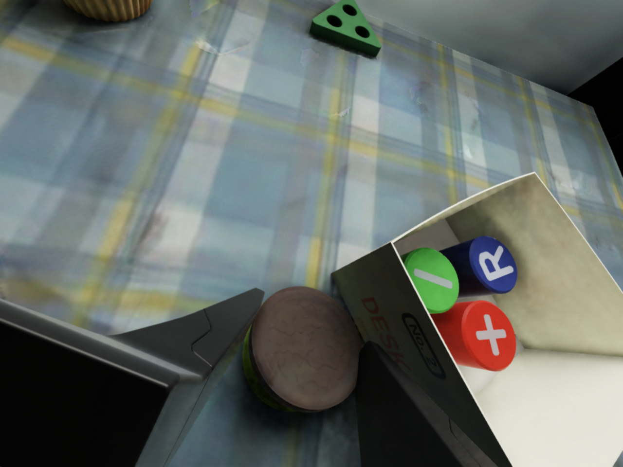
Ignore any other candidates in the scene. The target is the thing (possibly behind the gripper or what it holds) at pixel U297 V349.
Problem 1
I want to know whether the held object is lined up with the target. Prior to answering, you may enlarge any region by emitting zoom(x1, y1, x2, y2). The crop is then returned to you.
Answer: zoom(170, 200, 420, 450)
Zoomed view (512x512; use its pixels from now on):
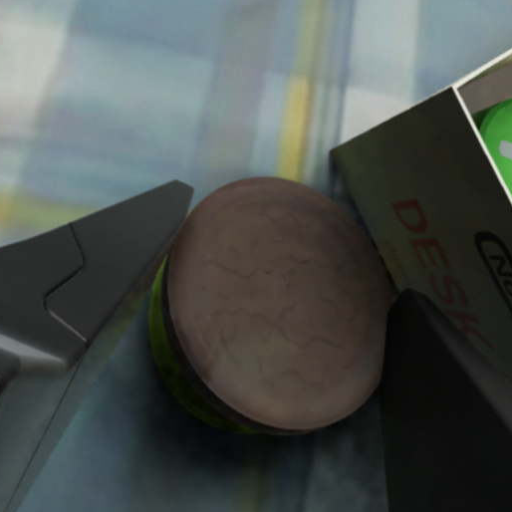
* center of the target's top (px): (260, 307)
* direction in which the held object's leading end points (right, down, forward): [-0.40, 0.64, 0.65]
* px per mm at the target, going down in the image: 5.2
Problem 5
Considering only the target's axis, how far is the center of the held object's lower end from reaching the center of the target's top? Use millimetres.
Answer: Unclear when looking along the axis: probably 9 to 22 mm. A side view would settle it.
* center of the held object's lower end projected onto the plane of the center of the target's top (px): (263, 291)
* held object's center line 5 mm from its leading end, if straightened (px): (283, 297)
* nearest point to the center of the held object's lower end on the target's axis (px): (273, 312)
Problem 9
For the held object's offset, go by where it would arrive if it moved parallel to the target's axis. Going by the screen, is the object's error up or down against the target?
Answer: The error is up on the screen.
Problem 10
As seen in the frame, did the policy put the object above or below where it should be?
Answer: Above
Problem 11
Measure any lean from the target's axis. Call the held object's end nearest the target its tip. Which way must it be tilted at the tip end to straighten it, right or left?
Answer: right
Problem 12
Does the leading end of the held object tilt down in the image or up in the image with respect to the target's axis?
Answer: down
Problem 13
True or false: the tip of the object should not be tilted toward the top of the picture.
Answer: False
